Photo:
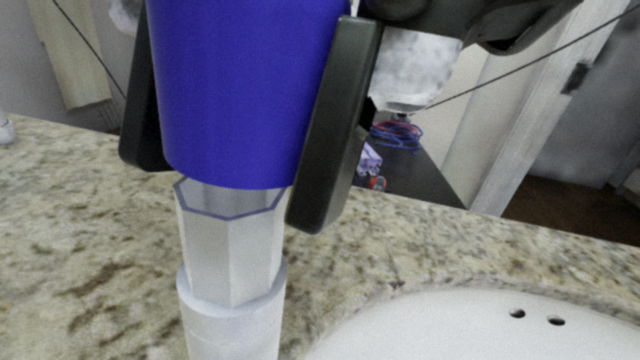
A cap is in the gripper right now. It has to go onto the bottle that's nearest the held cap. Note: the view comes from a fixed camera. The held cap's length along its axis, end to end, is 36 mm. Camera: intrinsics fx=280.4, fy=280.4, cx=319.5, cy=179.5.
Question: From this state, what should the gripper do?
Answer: Shift the cap 4.4 mm left and 6.7 mm away from the camera. Then guide it straight on.
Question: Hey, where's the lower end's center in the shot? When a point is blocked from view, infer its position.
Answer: [250, 148]
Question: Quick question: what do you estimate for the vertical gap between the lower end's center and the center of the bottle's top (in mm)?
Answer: 14.8
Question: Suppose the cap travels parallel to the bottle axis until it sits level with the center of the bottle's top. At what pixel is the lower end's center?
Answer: [249, 199]
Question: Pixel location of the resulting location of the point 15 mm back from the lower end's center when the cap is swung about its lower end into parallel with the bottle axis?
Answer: [252, 82]
